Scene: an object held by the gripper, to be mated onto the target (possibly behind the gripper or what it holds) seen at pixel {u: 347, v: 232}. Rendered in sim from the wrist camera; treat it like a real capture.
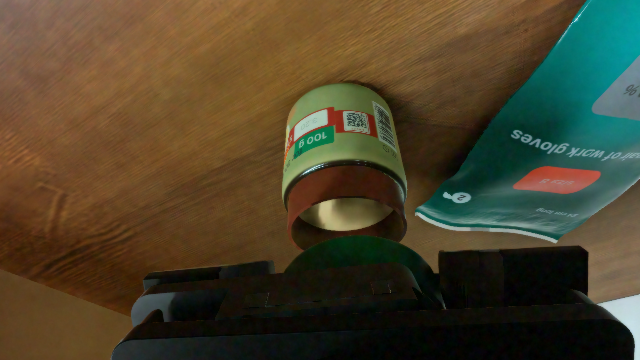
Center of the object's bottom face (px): [357, 298]
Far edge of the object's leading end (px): [360, 351]
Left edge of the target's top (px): [287, 236]
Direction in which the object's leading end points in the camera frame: [0.04, -0.50, 0.87]
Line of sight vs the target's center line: 57 degrees
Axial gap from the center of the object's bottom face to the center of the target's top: 40 mm
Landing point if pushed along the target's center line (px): [351, 219]

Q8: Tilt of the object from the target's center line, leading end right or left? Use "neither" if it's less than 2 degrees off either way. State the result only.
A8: neither

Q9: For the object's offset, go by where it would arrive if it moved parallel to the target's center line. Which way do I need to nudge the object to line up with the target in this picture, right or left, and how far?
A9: Left, 2 mm

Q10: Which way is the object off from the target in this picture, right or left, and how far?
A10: Right, 2 mm

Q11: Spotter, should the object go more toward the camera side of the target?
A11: No

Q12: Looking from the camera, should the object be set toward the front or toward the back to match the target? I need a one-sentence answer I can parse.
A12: It should be set toward the back.

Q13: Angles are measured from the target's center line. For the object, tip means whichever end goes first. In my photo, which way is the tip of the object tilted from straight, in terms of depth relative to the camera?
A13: Away from the camera

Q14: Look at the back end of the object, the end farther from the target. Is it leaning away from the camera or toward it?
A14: Toward it
